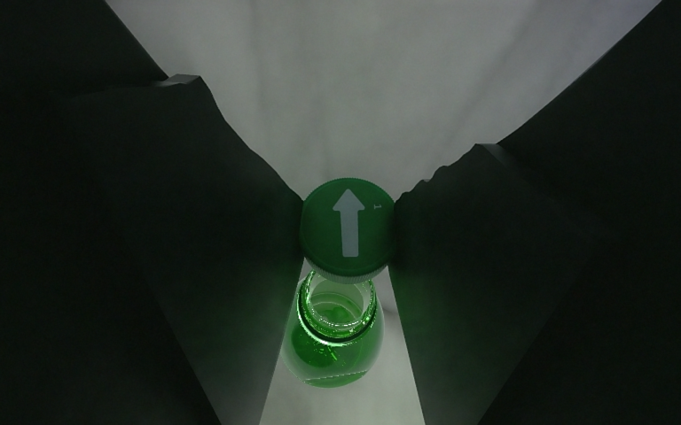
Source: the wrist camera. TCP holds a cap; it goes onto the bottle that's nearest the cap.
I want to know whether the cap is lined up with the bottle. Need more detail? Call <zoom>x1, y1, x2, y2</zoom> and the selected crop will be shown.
<zoom>230, 170, 470, 410</zoom>
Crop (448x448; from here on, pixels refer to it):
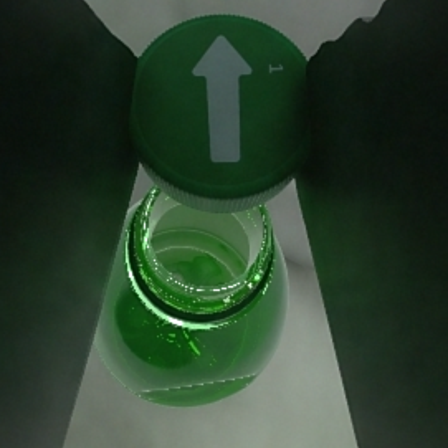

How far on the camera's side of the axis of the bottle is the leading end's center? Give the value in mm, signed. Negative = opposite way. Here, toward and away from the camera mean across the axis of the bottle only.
-12

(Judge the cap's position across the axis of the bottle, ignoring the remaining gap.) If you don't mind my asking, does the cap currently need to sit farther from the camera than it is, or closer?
closer

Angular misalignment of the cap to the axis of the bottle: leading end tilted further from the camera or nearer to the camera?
further

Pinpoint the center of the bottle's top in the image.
(206, 225)

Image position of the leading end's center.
(221, 123)

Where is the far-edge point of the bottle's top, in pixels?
(220, 165)

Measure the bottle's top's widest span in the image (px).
133 px

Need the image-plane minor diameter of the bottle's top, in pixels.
128 px

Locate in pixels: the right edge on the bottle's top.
(270, 242)

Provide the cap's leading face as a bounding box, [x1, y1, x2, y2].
[133, 45, 309, 213]

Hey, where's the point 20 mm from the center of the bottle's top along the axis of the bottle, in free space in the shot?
(216, 189)

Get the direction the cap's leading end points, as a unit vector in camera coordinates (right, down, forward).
[0.00, 0.39, 0.92]

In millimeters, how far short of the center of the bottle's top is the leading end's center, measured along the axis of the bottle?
19 mm

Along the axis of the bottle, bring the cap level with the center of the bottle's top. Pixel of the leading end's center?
(211, 166)

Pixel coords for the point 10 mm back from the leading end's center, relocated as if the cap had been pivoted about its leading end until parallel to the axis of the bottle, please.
(227, 94)
